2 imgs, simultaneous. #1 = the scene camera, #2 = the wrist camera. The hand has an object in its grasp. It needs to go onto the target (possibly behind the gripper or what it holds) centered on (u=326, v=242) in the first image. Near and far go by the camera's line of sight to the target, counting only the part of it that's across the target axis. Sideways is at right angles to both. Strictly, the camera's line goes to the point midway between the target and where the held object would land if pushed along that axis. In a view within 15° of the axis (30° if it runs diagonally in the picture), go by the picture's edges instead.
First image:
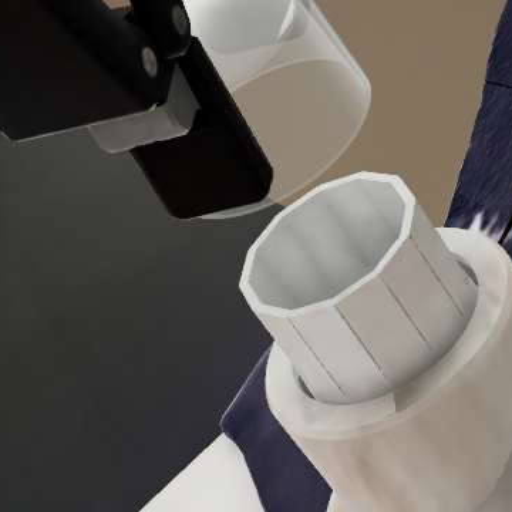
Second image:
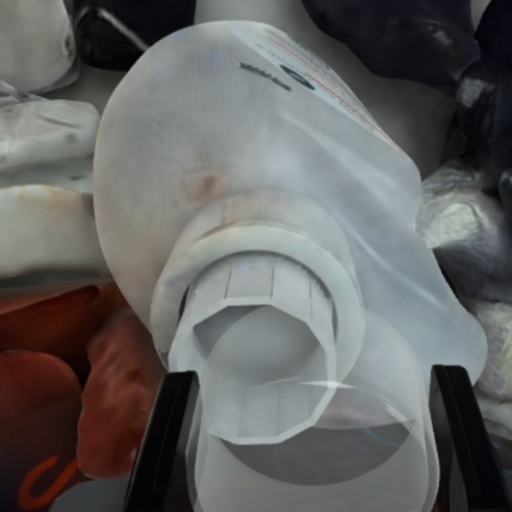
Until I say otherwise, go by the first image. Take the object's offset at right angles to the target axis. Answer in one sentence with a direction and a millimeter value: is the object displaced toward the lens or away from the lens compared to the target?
It is displaced 14.0 mm away from the lens.
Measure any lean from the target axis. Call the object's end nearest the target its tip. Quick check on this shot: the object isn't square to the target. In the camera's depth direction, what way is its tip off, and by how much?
Away from the camera, 2°
